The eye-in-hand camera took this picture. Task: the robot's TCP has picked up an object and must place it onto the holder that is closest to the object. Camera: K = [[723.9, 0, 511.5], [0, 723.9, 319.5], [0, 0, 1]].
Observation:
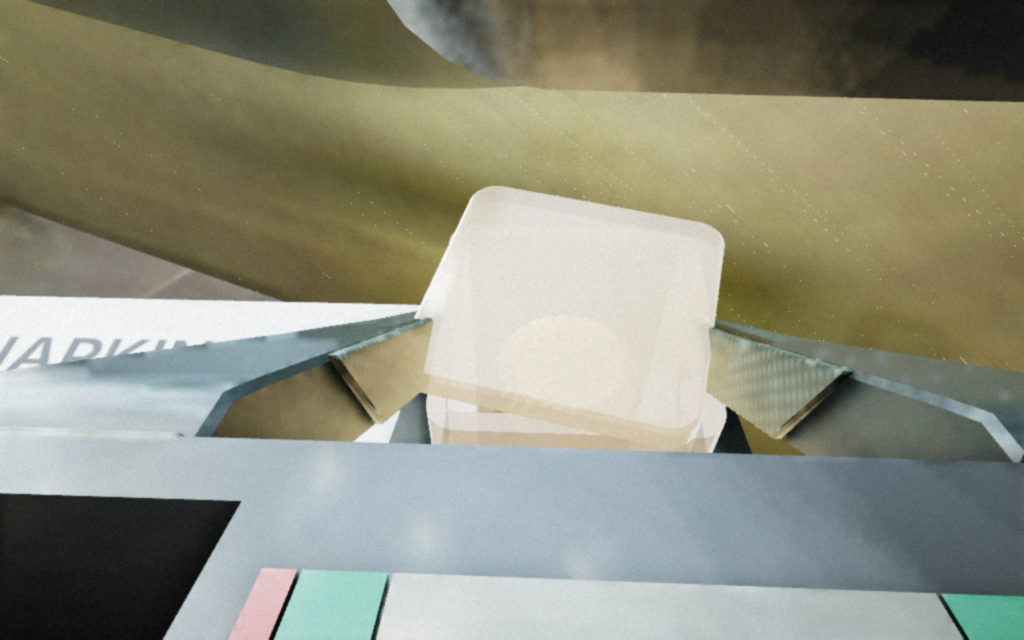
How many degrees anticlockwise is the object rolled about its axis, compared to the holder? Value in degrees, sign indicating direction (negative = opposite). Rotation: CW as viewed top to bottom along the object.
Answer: -13
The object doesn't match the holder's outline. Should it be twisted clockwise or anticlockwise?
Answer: anticlockwise
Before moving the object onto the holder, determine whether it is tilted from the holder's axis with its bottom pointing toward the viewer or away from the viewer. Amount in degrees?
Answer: away, 1°
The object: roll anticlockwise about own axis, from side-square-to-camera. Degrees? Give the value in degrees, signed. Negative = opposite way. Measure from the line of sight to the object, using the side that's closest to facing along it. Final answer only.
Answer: -8
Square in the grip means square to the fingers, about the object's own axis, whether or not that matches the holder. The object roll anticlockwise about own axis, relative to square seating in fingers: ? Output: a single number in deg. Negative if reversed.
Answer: -13
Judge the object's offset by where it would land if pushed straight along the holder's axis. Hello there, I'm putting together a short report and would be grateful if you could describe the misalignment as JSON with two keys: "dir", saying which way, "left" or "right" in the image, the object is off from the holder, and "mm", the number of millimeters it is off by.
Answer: {"dir": "left", "mm": 0.7}
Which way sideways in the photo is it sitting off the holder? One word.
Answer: left
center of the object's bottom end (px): (570, 308)
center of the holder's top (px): (574, 318)
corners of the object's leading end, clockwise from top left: (478, 197), (721, 242), (695, 457), (392, 386)
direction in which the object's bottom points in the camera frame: [-0.01, 0.64, 0.77]
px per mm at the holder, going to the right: 6.9
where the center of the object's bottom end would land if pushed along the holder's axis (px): (570, 316)
